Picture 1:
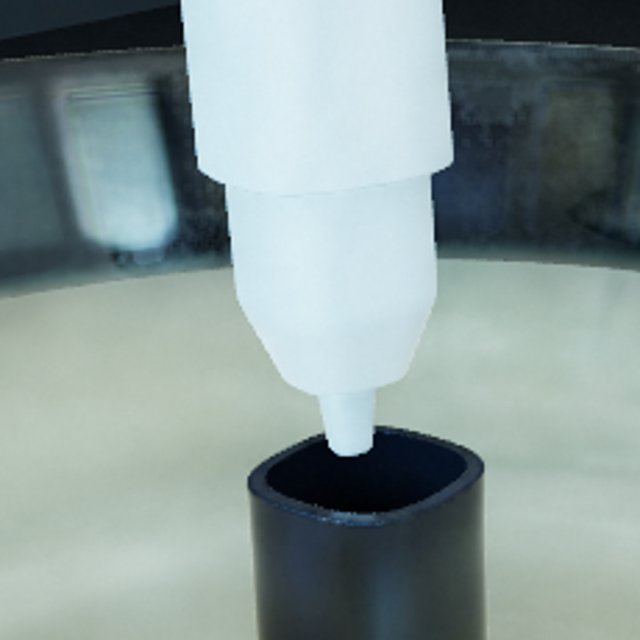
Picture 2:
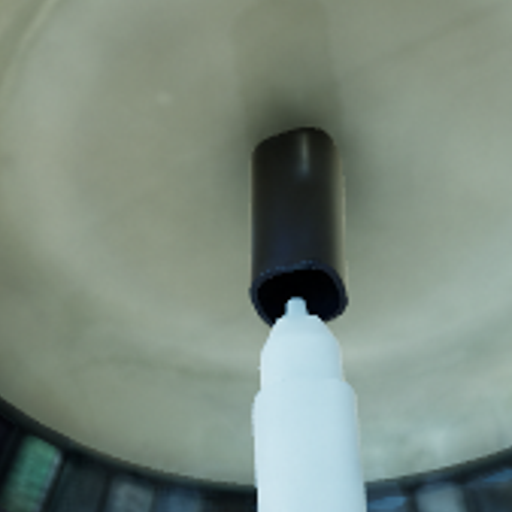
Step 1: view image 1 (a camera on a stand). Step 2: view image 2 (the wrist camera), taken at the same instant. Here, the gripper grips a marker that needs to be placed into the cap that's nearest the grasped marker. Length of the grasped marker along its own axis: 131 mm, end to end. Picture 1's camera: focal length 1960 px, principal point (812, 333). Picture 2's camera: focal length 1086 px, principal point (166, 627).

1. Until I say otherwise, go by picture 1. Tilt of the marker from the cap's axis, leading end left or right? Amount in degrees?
right, 2 degrees

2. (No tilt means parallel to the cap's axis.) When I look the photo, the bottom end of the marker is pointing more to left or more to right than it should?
right
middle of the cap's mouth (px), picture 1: (367, 471)
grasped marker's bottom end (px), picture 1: (351, 454)
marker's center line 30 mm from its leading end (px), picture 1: (321, 102)
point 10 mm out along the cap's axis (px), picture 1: (362, 361)
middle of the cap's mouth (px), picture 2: (298, 297)
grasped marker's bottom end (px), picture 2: (295, 301)
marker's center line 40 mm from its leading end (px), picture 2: (309, 479)
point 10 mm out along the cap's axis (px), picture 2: (300, 339)
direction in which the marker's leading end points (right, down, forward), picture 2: [-0.01, -0.90, 0.43]
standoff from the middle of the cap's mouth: 2 mm
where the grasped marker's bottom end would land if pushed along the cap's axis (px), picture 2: (295, 291)
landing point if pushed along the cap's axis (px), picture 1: (352, 479)

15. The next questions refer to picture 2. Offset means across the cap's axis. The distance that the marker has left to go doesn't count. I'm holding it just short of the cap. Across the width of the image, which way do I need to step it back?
To the right.

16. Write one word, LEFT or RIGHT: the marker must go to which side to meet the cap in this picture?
RIGHT
